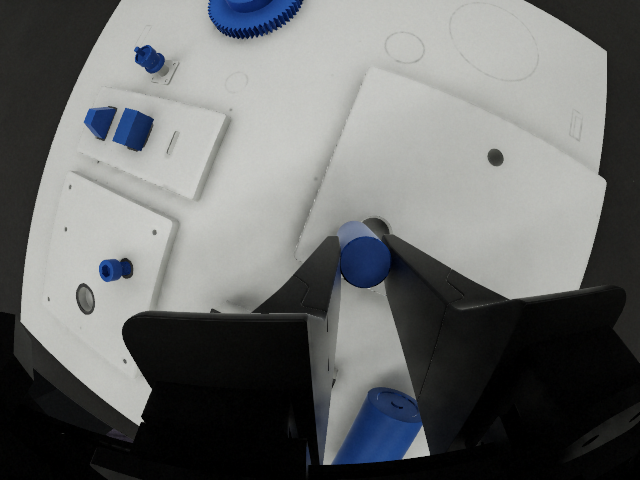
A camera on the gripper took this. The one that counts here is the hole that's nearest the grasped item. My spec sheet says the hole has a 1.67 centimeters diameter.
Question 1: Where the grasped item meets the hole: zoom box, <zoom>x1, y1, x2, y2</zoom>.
<zoom>300, 190, 430, 320</zoom>
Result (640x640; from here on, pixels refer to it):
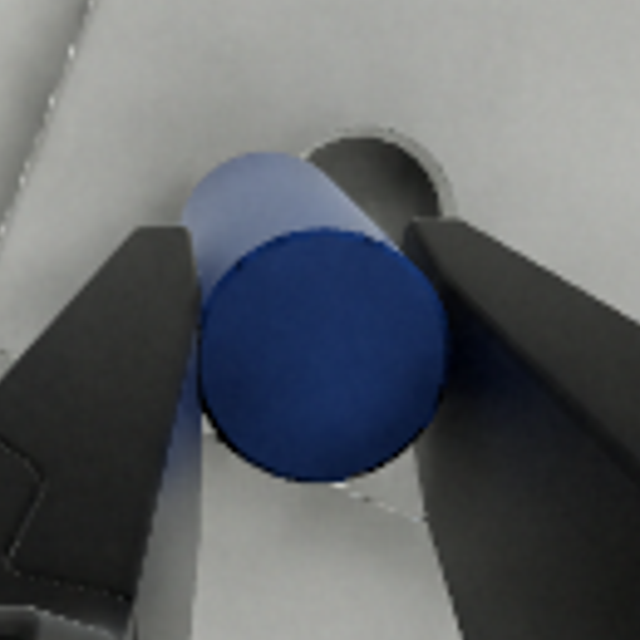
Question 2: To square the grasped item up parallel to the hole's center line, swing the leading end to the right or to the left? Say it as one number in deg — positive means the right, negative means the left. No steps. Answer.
6
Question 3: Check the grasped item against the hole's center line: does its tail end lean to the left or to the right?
Right
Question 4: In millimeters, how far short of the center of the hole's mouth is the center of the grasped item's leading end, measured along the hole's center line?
Unclear from nearly end-on: about 0 to 8 mm. A look from the side would help.
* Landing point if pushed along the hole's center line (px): (265, 237)
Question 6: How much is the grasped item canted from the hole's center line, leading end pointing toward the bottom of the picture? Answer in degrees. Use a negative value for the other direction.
-8
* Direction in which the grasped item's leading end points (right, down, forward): [0.02, -0.15, 0.99]
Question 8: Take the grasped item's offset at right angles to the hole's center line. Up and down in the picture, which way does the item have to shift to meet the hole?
Up
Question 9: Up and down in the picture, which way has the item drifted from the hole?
Down
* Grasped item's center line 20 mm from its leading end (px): (285, 274)
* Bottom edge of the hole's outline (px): (365, 307)
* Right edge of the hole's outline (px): (455, 217)
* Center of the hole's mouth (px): (365, 217)
